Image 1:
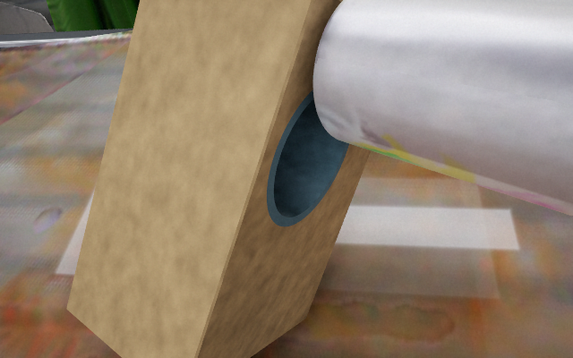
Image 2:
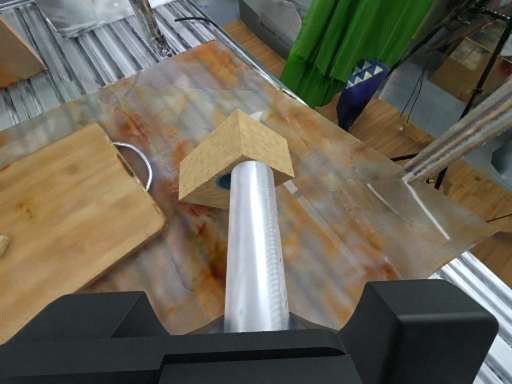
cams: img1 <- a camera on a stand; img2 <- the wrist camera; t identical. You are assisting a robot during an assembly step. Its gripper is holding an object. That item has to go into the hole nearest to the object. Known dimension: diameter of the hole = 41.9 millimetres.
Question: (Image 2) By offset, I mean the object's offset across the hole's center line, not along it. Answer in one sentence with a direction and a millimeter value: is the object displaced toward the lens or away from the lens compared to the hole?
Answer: It is displaced 23.9 mm toward the lens.

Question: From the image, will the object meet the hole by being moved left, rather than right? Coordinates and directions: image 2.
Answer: Yes

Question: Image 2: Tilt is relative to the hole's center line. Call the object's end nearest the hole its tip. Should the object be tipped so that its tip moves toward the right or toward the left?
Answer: Its tip should move toward the left.

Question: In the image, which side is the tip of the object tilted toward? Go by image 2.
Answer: Right

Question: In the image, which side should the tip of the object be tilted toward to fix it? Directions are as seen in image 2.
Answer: Left

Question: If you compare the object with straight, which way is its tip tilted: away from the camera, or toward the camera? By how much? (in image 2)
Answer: Away from the camera, 12 degrees

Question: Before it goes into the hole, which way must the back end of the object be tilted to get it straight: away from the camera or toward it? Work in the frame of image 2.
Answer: The back end must be tilted 12° away from the camera.

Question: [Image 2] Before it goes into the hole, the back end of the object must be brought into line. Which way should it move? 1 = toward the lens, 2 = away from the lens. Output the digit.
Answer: 2
